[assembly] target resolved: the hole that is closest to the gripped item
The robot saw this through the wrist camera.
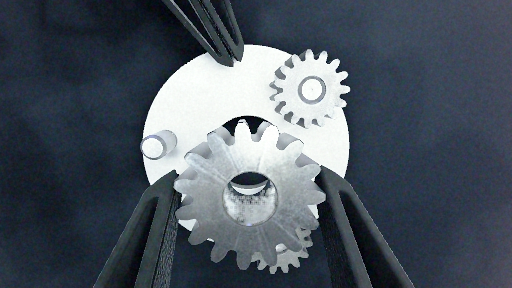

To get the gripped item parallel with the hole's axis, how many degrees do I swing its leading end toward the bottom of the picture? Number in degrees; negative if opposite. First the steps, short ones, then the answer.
Leading end at x=248, y=175
20 mm back along its center line: x=249, y=191
If it were straight, that would be at x=250, y=195
The difference has a component of 4.0 px toward the top of the picture
At about 3.16 px/mm, that's 4.0 / 3.16 = 1.3 mm
Its rear end leans asin(1.3 / 20) = 4° that way, so its leading end points toward the bottom of the picture
Final answer: -4
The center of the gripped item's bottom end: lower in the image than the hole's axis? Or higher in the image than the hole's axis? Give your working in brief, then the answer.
Leading end at x=248, y=175, hole at x=247, y=153
Gap along the axis ≈ 71.0 mm
Pushed straight in, it lands at x=246, y=142
Its miss has a component of 11.1 px toward the top of the picture
Scale that way ≈ 1.49 px/mm
Offset = 11.1 / 1.49 = 7.4 mm
Final answer: higher
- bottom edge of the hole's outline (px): x=248, y=189
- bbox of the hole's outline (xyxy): [210, 115, 285, 188]
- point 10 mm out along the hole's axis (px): x=248, y=157
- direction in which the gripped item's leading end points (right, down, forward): [-0.04, -0.12, 0.99]
